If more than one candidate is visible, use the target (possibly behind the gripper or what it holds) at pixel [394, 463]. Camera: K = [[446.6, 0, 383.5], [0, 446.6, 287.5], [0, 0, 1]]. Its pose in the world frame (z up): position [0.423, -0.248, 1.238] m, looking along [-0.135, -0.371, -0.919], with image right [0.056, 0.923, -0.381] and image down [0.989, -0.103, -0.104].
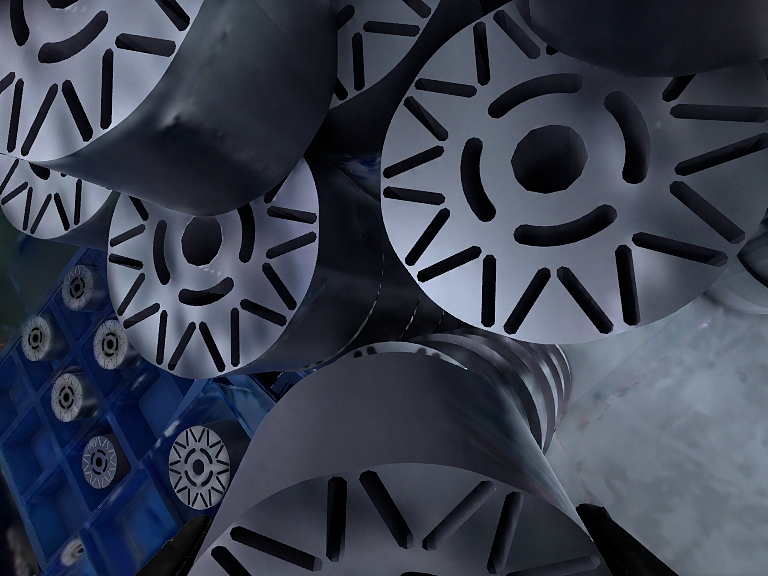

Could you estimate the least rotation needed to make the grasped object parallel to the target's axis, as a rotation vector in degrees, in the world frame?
[21, -23, 0]
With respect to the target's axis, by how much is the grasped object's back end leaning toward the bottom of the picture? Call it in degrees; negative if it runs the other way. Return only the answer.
21.2
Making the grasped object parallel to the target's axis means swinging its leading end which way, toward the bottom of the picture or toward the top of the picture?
down
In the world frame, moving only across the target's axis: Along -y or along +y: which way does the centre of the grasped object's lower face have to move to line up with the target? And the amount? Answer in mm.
-y, 8 mm
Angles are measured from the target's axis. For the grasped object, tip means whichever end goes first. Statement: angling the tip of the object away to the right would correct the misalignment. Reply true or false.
true
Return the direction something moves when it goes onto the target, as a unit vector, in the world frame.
[0.00, 0.00, -1.00]
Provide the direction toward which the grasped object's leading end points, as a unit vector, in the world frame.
[-0.38, -0.34, -0.86]
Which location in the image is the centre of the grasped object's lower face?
(393, 489)
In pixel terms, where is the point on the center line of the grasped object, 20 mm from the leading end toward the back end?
(396, 555)
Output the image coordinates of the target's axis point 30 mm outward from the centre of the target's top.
(350, 494)
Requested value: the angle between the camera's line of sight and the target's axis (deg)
25.7°
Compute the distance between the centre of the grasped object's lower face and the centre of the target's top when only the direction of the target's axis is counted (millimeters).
23 mm
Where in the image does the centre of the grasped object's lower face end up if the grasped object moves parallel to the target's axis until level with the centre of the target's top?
(420, 465)
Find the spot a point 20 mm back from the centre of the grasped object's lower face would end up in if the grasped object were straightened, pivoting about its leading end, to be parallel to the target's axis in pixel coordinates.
(358, 518)
